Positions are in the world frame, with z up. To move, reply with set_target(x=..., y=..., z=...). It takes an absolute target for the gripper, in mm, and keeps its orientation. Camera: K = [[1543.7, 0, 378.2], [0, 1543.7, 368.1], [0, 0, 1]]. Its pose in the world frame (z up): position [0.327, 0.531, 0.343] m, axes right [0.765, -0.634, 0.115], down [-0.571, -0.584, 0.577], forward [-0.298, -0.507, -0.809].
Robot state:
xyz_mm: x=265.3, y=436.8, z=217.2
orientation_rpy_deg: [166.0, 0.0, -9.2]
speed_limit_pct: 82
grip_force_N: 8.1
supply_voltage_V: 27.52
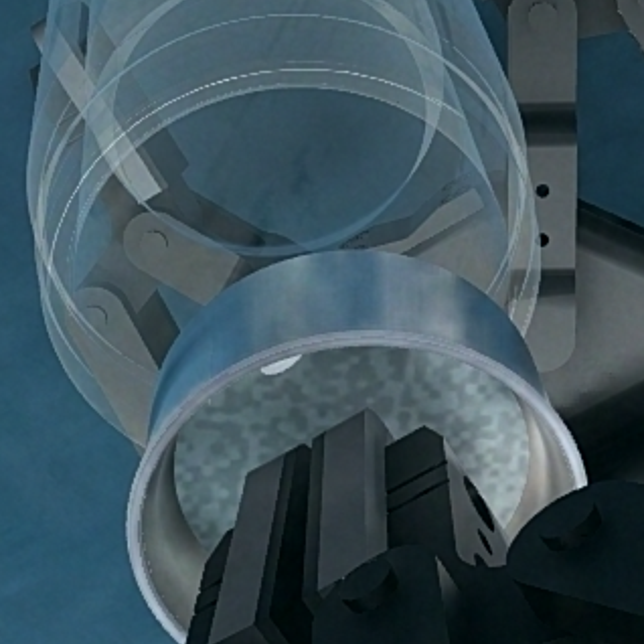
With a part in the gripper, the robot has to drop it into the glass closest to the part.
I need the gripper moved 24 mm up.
set_target(x=265.3, y=436.8, z=241.2)
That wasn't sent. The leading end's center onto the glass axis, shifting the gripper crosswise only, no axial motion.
set_target(x=269.1, y=449.3, z=217.2)
